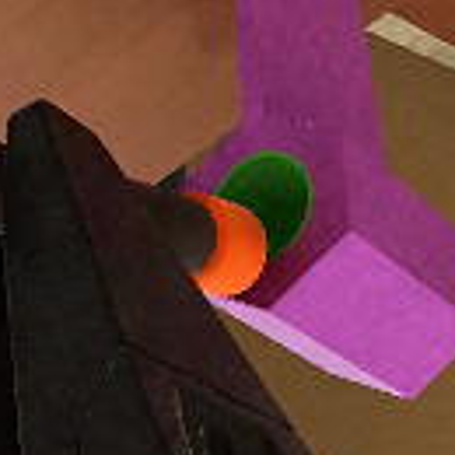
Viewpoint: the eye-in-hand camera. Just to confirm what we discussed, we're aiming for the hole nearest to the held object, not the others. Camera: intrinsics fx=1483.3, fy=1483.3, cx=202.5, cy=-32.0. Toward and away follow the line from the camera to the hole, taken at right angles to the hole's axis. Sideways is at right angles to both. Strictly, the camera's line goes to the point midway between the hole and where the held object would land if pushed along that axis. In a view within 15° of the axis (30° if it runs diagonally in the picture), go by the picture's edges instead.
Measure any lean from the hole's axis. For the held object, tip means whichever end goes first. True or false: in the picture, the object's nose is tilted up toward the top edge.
True

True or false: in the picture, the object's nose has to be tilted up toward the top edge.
False

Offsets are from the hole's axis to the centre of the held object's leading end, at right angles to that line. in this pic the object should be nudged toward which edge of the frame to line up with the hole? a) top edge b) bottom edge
a

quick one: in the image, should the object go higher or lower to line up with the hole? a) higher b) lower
a

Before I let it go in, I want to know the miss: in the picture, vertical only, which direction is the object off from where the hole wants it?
Down

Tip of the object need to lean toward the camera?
Yes
